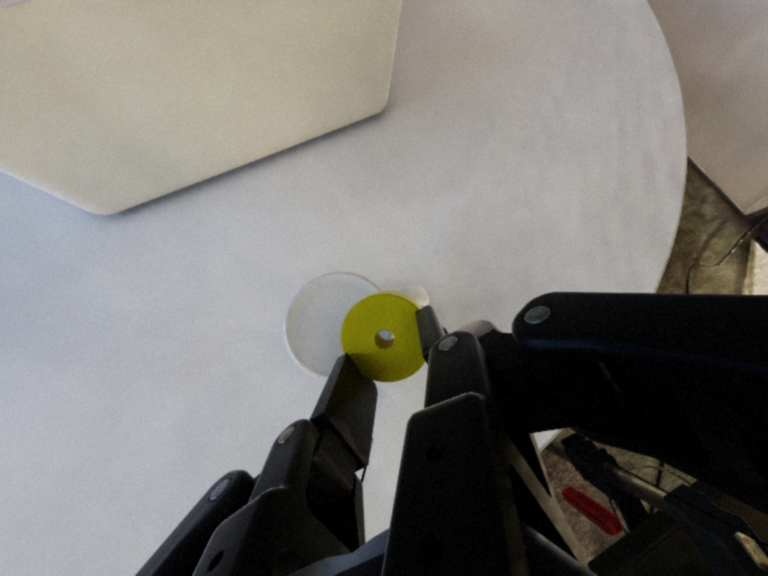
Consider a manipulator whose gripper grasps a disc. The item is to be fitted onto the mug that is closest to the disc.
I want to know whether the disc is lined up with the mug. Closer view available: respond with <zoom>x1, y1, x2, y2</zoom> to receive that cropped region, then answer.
<zoom>280, 260, 550, 530</zoom>
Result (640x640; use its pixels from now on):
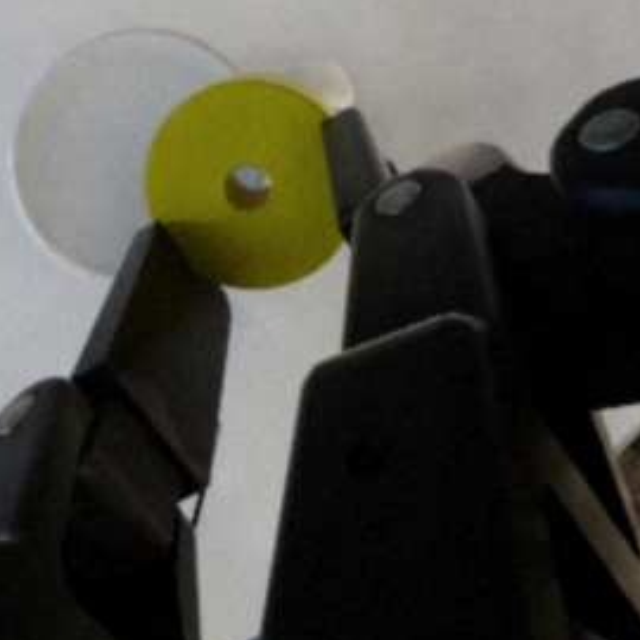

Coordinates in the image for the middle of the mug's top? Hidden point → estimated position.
[140, 149]

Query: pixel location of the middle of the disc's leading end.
[255, 169]

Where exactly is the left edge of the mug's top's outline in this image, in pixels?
[31, 149]

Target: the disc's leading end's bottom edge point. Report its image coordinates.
[260, 262]

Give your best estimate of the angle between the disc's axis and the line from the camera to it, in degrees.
18 degrees

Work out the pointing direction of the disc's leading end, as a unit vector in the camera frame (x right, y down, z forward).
[0.12, -0.13, 0.98]

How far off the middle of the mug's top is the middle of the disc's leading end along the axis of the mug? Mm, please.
Can't tell exactly when looking along the axis: about 34 to 51 mm. A look from the side would help.

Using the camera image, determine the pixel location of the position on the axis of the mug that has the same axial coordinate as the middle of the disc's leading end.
[114, 118]

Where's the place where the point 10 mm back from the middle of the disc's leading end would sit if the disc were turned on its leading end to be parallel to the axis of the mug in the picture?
[258, 161]

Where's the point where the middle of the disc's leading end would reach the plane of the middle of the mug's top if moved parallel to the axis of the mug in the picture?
[247, 188]

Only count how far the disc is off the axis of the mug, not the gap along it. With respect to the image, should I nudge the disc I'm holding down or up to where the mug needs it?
up

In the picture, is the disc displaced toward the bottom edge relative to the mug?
Yes

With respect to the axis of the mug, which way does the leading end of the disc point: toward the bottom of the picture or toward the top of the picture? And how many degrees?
up, 24 degrees

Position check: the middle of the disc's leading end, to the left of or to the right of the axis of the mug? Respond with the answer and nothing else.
right

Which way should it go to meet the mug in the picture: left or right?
Left

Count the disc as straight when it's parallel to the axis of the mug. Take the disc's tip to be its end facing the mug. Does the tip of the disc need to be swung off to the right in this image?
No.
